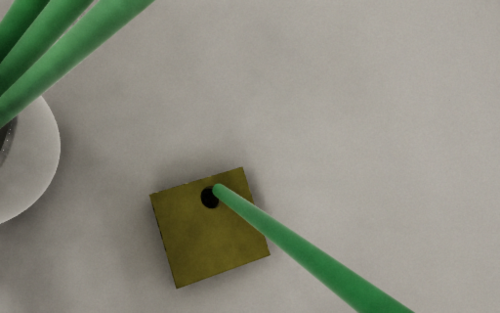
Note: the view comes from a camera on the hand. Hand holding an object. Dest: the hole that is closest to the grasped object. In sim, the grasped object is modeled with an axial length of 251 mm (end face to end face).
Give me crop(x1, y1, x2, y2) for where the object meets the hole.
crop(170, 150, 270, 250)
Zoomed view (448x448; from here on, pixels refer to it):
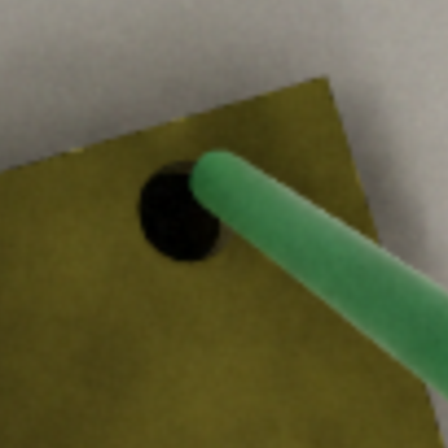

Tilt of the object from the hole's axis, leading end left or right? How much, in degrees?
8° left

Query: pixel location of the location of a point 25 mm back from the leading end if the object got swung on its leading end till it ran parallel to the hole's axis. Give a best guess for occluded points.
(245, 163)

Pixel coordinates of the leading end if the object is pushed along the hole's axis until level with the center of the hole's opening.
(216, 182)

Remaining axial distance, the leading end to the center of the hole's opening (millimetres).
Can't tell exactly when looking along the axis: roughly 0 to 10 mm. A look from the side would help.

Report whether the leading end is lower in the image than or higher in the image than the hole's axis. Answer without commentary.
higher

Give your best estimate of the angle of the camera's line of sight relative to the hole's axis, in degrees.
7

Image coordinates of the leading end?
(219, 180)

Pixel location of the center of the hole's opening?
(187, 211)

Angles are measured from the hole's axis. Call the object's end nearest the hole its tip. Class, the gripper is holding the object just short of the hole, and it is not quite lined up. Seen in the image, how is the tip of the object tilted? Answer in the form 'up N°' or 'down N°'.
up 15°

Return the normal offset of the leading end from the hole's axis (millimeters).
5
